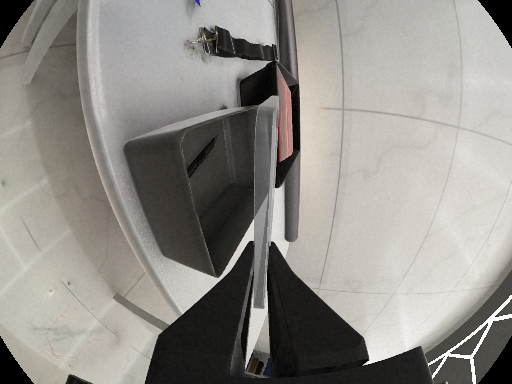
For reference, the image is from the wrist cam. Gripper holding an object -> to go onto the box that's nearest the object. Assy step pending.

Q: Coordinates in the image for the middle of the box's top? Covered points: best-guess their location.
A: (246, 173)

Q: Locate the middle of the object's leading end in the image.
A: (266, 175)

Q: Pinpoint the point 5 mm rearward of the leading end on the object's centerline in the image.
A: (271, 175)

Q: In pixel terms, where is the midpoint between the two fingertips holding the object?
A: (261, 249)

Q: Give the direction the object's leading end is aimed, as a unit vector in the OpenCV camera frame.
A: [-0.99, -0.06, 0.09]

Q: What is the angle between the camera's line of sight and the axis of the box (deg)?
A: 69°

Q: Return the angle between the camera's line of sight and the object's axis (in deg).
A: 88°

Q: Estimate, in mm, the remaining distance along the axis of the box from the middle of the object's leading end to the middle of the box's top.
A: 30 mm

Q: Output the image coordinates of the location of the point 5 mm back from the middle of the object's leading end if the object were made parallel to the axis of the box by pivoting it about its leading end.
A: (271, 175)

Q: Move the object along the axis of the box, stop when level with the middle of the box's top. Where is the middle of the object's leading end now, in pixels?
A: (236, 173)

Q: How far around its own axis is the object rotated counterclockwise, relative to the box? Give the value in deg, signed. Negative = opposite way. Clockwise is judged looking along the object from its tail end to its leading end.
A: 0

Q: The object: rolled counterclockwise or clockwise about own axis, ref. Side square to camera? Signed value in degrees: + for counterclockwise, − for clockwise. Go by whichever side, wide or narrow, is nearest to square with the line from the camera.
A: 24

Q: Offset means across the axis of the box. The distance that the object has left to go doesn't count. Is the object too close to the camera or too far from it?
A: Too close

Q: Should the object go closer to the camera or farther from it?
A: Farther

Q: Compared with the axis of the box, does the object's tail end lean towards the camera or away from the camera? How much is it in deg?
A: Away, 13°

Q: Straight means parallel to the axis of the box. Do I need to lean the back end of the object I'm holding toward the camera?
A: Yes.
